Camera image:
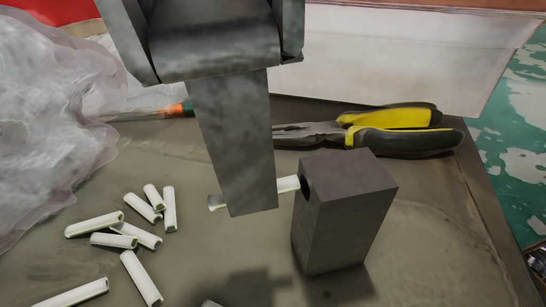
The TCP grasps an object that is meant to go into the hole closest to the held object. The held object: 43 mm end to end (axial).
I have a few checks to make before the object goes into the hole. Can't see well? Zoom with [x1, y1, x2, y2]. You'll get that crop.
[240, 130, 340, 230]
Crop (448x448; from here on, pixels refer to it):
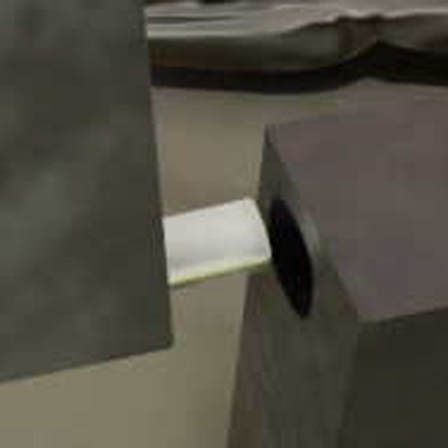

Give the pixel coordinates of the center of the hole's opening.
[289, 257]

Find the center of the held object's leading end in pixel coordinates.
[262, 232]

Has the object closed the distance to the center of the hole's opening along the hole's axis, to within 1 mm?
no

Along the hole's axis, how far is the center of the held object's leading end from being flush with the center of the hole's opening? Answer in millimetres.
3 mm

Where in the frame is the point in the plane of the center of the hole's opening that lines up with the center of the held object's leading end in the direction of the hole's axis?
[292, 226]

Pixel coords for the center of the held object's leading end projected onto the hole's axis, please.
[260, 262]

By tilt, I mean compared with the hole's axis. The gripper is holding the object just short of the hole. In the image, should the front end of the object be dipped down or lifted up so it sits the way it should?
down

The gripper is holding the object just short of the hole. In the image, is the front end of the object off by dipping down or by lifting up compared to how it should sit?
up

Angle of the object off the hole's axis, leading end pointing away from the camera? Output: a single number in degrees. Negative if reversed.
-9

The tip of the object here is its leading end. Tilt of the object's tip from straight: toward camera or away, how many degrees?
Toward, 9°

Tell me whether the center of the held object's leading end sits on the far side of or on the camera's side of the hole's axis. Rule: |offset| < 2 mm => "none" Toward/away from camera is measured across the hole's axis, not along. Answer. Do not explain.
camera's side

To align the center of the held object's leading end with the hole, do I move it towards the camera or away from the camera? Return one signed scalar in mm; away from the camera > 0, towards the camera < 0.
3
